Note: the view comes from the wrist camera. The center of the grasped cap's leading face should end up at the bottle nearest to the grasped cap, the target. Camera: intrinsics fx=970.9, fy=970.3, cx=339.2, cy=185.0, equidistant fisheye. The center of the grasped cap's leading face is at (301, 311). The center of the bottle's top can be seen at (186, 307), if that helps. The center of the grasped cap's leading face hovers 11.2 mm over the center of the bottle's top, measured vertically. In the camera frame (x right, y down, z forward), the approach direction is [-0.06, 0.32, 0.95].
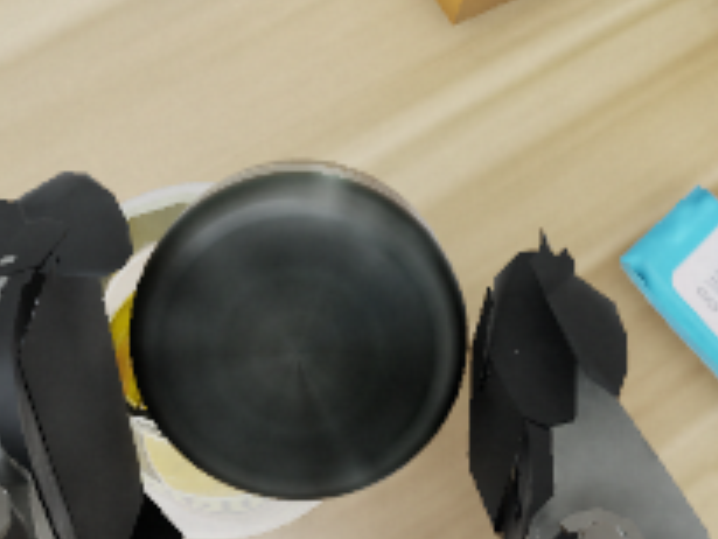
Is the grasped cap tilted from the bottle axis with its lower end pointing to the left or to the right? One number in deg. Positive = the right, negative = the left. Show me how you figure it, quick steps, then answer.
Lower end at (301, 311)
10 mm back along its center line: (299, 330)
If it were straight, that would be at (303, 296)
The difference has a component of 3.4 px to the left
At about 8.02 px/mm, that's 3.4 / 8.02 = 0.4 mm
Its top leans asin(0.4 / 10) = 2° that way, so its lower end points to the right
So: 2
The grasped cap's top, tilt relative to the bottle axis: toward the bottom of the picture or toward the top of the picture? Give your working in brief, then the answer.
Lower end at (301, 311)
10 mm back along its center line: (299, 330)
If it were straight, that would be at (303, 296)
The difference has a component of 33.5 px toward the bottom of the picture
At about 7.84 px/mm, that's 33.5 / 7.84 = 4.3 mm
Its top leans asin(4.3 / 10) = 25° that way, so its lower end points toward the top of the picture
So: Down
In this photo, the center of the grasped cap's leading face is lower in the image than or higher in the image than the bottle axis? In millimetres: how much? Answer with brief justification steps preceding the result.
Lower end at (301, 311), bottle at (186, 307)
Gap along the axis ≈ 11.2 mm
Pushed straight on, it lands at (299, 326)
Its miss has a component of 16.4 px toward the bottom of the picture
Scale that way ≈ 6.7 px/mm
Offset = 16.4 / 6.7 = 2.4 mm
So: Lower, 2.4 mm
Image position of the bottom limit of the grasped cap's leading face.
(301, 453)
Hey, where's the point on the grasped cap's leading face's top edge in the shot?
(301, 157)
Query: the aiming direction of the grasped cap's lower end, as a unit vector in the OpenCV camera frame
[-0.01, -0.12, 0.99]
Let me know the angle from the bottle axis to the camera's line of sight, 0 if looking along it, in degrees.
12 degrees
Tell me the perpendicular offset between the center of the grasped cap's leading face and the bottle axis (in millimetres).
16.7 mm
